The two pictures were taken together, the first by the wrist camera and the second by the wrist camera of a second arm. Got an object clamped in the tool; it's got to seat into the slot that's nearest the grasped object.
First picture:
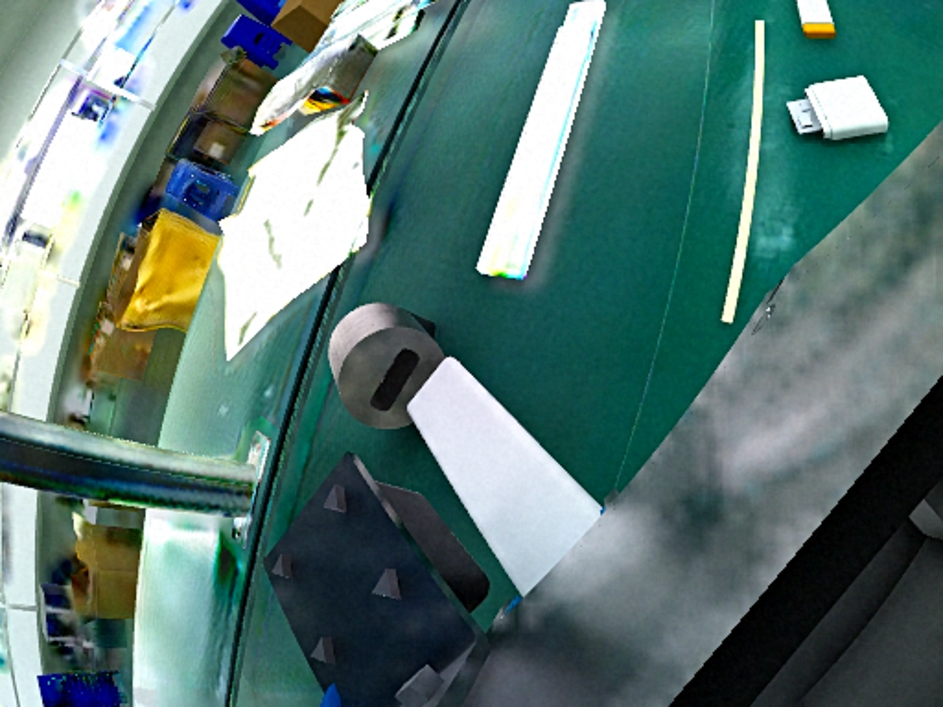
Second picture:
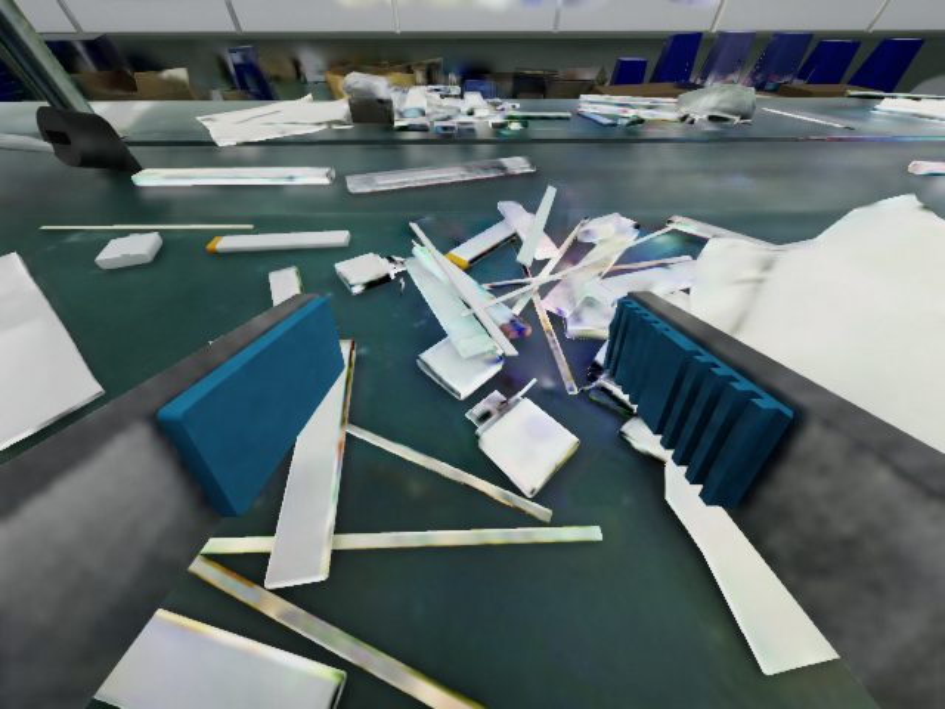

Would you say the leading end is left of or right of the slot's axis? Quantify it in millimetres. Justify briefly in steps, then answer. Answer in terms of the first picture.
Leading end at [433, 387], slot at [394, 380]
Gap along the axis ≈ 27.0 mm
Pushed straight in, it lands at [419, 368]
Its miss has a component of 26.4 px right
Scale that way ≈ 1.56 px/mm
Offset = 26.4 / 1.56 = 16.9 mm
Answer: Right, 16.9 mm

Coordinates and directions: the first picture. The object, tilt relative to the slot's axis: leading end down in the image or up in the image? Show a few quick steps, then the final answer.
Leading end at [433, 387]
50 mm back along its center line: [465, 429]
If it were straight, that would be at [466, 431]
The difference has a component of 2.4 px up in the image
At about 1.7 px/mm, that's 2.4 / 1.7 = 1.4 mm
Its back end leans asin(1.4 / 50) = 2° that way, so its leading end points down in the image
Answer: Down

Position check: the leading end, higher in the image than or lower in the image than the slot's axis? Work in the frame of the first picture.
Higher

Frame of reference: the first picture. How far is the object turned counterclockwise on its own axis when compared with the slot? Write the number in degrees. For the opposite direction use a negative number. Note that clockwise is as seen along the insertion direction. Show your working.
Across its leading end, its midline runs from [411, 414] to [455, 359]
Matched to the slot, that would run from [415, 416] to [452, 357]
So it's rolled about 8° clockwise
Answer: -8

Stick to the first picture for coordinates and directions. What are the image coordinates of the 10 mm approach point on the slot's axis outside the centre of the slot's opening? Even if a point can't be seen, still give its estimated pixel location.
[398, 387]

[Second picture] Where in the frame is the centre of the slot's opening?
[58, 137]

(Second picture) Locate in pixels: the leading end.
[41, 145]

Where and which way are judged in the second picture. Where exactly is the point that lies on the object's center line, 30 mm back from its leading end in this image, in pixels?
[5, 141]

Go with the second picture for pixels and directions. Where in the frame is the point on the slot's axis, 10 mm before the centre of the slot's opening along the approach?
[48, 136]

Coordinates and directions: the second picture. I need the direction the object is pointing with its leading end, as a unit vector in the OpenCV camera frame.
[0.26, -0.44, 0.86]

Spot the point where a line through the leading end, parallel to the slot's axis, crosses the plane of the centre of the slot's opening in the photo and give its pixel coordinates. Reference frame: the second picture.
[69, 147]
